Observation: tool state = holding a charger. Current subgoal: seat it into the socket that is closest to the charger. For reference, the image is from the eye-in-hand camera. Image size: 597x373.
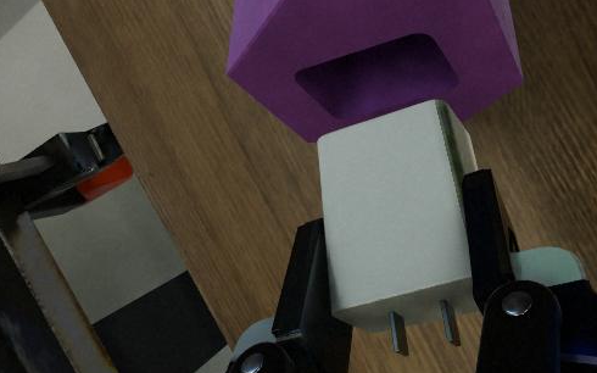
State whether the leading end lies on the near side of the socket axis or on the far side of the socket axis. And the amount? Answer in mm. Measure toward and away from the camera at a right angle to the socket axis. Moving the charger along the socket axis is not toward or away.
Near side, 0.6 mm
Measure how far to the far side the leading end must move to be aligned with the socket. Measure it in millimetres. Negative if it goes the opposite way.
+0.6
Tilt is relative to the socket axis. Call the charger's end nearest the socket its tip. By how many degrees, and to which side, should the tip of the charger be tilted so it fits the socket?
4.8° to the right
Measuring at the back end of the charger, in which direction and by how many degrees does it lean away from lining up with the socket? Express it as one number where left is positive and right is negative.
-4.8°
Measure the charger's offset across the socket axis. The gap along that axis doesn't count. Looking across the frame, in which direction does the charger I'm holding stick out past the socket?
To the right.
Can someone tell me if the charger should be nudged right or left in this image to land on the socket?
It should be nudged left.
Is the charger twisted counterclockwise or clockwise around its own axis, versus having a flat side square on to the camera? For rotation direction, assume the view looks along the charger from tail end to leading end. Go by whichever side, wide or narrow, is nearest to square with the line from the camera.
Counterclockwise
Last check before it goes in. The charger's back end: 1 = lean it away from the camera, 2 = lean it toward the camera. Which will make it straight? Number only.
1
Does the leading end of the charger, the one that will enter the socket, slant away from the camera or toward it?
away
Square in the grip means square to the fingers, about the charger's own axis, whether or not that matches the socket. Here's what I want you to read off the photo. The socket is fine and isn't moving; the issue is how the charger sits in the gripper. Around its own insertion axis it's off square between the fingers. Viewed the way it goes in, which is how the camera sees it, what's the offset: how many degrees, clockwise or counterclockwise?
2.2 degrees counterclockwise
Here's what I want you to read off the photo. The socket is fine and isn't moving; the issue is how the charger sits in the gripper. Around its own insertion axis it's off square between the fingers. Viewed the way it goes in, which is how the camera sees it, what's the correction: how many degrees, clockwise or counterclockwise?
2.2 degrees clockwise
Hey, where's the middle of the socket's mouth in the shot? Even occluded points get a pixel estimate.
(377, 80)
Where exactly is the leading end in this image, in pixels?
(393, 138)
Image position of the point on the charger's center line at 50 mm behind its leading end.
(421, 316)
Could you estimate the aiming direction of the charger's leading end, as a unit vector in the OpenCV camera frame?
[-0.10, -0.83, 0.55]
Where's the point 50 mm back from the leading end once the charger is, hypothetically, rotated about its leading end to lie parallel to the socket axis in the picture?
(402, 323)
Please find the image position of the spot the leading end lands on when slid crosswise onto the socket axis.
(379, 139)
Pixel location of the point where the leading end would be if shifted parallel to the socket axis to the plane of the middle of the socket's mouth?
(390, 78)
